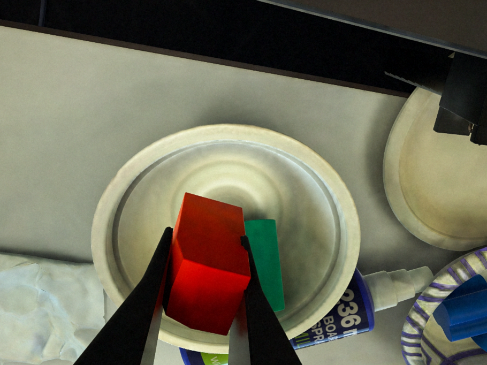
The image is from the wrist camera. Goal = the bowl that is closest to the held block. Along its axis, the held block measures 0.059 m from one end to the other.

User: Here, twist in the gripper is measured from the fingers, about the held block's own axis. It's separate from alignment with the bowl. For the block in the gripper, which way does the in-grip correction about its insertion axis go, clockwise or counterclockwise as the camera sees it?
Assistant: counterclockwise

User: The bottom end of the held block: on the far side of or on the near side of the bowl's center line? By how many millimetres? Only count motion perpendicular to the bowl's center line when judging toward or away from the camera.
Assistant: Near side, 31.4 mm
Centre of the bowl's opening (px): (228, 255)
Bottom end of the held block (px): (206, 224)
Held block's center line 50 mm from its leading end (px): (202, 285)
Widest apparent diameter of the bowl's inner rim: 239 px
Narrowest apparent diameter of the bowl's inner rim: 202 px
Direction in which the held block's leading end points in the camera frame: [-0.07, -0.43, 0.90]
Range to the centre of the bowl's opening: 23.4 cm
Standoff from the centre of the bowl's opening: 19.7 mm
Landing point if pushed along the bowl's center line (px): (207, 207)
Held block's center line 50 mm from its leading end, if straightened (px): (201, 287)
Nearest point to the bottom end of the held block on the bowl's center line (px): (229, 276)
